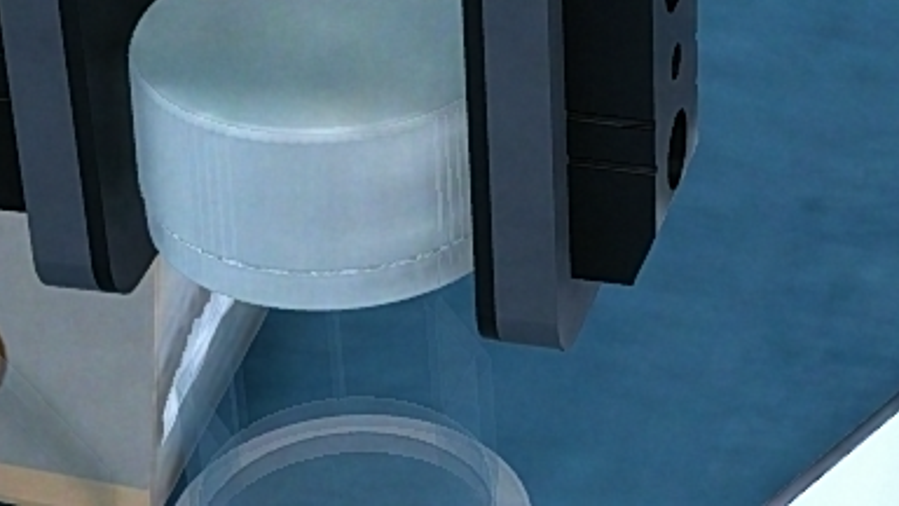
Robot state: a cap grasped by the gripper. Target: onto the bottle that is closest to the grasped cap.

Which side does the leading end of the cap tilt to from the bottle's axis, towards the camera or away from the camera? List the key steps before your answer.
If it were straight, the cap would be seen about 55° from end-on
It's seen about 58° from end-on
Its tail end leans 58 - 55 = 3° away from the camera, so its leading end points towards the camera
Final answer: towards
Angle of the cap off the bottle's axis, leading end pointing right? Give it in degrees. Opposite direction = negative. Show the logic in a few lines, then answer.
Leading end at (336, 206)
10 mm back along its center line: (329, 100)
If it were straight, that would be at (327, 104)
The difference has a component of 2.3 px right
At about 12.56 px/mm, that's 2.3 / 12.56 = 0.2 mm
Its tail end leans asin(0.2 / 10) = 1° that way, so its leading end points left
Final answer: -1
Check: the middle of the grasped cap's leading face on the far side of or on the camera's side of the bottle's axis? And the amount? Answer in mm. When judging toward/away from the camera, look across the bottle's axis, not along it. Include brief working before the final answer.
Leading end at (336, 206), bottle at (333, 369)
Gap along the axis ≈ 13.9 mm
Pushed straight on, it lands at (348, 343)
Its miss has a component of 25.3 px away from the camera
Scale that way ≈ 7.38 px/mm
Offset = 25.3 / 7.38 = 3.4 mm
Final answer: far side, 3.4 mm
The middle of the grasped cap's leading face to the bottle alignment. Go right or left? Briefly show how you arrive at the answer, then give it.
Leading end at (336, 206), bottle at (333, 369)
Gap along the axis ≈ 13.9 mm
Pushed straight on, it lands at (348, 343)
Its miss has a component of 17.4 px right
Scale that way ≈ 12.13 px/mm
Offset = 17.4 / 12.13 = 1.4 mm
Final answer: left
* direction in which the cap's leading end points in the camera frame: [0.02, 0.87, 0.50]
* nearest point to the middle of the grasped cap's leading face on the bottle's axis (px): (321, 232)
